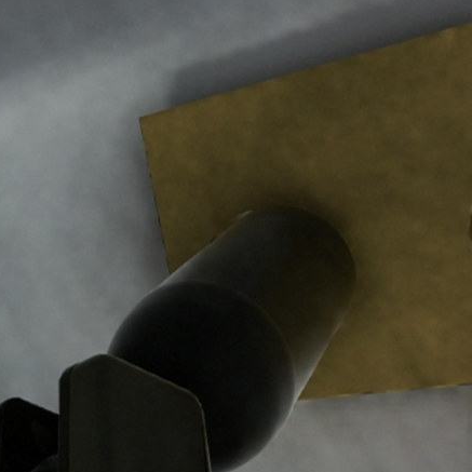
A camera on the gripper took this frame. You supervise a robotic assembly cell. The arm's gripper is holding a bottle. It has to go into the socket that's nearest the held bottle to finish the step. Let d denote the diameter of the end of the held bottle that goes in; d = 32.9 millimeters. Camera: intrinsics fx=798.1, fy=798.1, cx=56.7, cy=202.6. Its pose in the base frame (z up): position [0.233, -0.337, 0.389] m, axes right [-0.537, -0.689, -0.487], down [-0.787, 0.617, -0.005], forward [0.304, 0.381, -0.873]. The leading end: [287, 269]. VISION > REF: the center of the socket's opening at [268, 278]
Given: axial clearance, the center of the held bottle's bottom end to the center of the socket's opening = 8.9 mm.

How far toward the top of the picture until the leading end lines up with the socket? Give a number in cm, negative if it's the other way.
-0.3
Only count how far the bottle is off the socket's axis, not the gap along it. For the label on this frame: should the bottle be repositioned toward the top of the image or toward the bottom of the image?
Bottom
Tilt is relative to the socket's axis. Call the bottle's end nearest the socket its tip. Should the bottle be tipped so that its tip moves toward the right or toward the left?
Its tip should move toward the left.
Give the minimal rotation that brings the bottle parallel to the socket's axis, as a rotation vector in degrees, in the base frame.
[10, 10, 0]
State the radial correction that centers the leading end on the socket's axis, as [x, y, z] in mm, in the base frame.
[1.7, 7.3, 0.0]
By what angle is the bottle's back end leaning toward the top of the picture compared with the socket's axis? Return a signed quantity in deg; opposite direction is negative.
-14
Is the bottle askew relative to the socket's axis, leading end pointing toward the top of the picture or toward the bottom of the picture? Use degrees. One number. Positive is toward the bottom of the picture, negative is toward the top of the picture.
-14
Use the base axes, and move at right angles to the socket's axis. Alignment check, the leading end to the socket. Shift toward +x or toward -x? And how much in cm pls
+x, 0.2 cm
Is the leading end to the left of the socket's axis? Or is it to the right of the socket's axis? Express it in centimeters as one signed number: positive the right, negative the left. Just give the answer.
0.7
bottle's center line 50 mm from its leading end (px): [217, 352]
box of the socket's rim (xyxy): [202, 208, 339, 349]
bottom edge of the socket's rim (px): [268, 349]
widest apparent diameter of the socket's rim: 143 px
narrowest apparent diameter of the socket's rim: 134 px
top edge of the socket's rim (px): [267, 208]
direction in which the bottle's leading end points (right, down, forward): [0.50, -0.24, 0.83]
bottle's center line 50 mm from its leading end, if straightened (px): [222, 288]
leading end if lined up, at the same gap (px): [258, 281]
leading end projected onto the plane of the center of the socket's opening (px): [295, 267]
